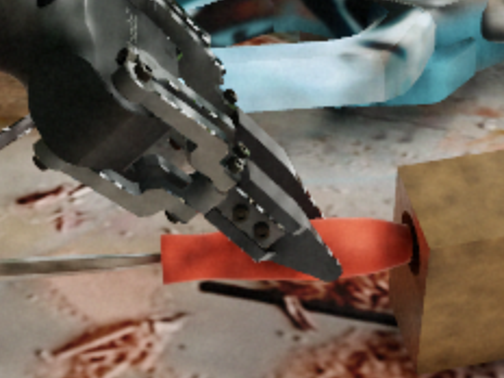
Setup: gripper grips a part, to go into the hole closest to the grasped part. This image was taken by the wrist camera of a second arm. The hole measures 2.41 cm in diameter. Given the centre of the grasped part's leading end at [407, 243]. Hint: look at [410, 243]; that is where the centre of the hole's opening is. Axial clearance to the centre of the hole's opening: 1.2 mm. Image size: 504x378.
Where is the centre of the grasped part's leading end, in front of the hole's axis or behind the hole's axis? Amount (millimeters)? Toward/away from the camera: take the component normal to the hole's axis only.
Hard to tell from this view: somewhere between 4.0 mm in front and 11.0 mm behind. A closer look or another angle would help.

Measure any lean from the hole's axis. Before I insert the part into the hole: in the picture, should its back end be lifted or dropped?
Dropped

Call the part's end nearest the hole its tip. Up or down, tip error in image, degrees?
Down 6°
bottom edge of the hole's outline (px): [416, 276]
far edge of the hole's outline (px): [403, 244]
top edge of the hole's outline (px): [404, 210]
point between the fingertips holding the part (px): [336, 255]
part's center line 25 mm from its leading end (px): [339, 247]
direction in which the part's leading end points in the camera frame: [0.98, -0.06, 0.19]
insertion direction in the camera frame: [0.97, -0.16, 0.19]
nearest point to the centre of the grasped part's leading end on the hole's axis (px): [407, 243]
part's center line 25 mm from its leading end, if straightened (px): [340, 254]
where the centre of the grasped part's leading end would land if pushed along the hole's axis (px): [410, 242]
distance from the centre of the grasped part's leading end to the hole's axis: 0.4 mm
